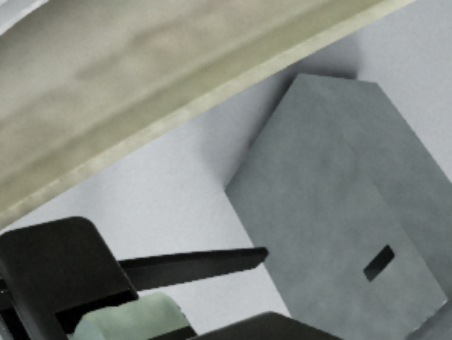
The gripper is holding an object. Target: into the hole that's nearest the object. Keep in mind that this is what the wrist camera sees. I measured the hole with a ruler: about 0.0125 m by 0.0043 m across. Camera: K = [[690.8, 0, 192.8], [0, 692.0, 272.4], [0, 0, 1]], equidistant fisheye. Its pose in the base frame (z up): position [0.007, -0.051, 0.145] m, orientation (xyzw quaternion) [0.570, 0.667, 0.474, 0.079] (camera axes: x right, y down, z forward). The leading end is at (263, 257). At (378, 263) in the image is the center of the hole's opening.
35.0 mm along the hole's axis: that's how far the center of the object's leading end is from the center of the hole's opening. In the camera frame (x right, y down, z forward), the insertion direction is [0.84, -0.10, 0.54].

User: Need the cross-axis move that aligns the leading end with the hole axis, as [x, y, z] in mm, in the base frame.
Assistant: [-1.2, 0.0, 7.8]
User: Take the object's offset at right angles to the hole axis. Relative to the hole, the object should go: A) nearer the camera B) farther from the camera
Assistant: A
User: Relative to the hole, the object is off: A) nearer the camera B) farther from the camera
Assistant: B
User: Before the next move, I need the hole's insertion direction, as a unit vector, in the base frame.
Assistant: [0.00, 1.00, 0.00]
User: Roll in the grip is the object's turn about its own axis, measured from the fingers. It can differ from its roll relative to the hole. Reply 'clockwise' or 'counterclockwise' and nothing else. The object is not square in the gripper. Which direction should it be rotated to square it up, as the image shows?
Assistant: counterclockwise
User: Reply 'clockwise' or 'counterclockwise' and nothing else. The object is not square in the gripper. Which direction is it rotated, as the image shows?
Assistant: clockwise
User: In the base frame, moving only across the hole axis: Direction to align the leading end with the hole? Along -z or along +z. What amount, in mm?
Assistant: +z, 7.8 mm
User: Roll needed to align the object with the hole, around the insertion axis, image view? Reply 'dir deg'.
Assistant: ccw 6.0
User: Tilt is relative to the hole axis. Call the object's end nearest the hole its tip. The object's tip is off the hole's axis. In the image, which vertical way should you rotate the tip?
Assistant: Down
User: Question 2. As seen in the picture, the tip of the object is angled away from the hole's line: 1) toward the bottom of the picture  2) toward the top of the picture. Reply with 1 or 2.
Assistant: 2
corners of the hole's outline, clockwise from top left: (387, 243), (396, 256), (370, 283), (362, 270)
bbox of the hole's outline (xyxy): [362, 243, 396, 283]
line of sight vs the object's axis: 51.2 degrees
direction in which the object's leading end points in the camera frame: [0.83, -0.14, 0.54]
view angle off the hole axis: 41.9 degrees
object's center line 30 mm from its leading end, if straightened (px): (157, 269)
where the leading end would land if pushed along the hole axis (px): (361, 246)
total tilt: 2.2 degrees
